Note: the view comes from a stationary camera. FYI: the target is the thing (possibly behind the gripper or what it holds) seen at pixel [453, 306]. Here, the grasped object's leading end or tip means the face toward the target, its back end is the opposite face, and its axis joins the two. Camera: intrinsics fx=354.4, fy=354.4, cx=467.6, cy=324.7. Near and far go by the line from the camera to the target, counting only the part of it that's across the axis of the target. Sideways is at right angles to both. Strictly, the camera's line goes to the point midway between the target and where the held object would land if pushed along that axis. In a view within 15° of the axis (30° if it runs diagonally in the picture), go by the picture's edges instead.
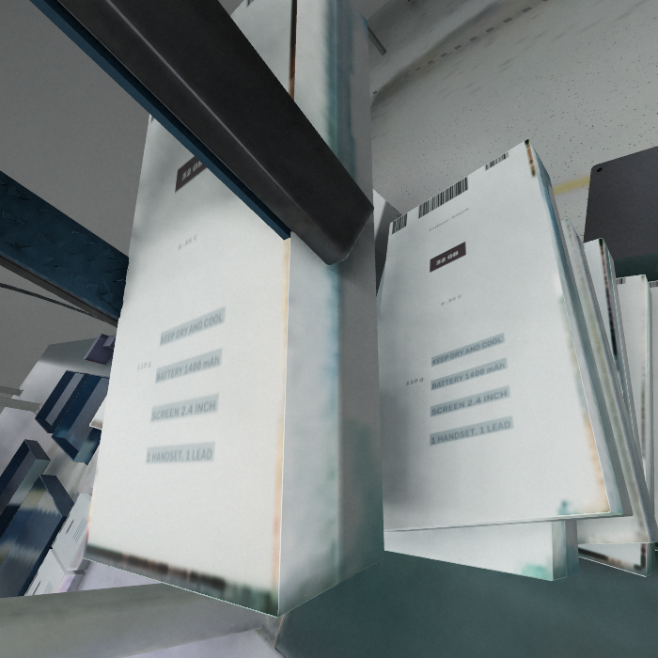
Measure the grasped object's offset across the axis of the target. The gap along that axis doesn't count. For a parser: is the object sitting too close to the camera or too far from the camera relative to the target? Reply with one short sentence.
It is too far from the camera.
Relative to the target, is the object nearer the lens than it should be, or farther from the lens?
Farther
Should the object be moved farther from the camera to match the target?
No
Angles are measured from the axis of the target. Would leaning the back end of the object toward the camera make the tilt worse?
Yes
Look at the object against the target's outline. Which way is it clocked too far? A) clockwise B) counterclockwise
A
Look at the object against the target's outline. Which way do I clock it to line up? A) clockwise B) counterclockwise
B
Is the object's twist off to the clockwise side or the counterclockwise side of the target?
clockwise
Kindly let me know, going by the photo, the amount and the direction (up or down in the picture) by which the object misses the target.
Down, 26.9 mm
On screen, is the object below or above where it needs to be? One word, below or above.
below
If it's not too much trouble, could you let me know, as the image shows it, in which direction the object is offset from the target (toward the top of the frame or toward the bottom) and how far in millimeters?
Toward the bottom of the frame, 26.9 mm
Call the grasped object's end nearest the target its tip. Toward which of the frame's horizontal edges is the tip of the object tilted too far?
Toward the top edge
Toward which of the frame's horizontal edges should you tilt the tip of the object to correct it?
Toward the bottom edge
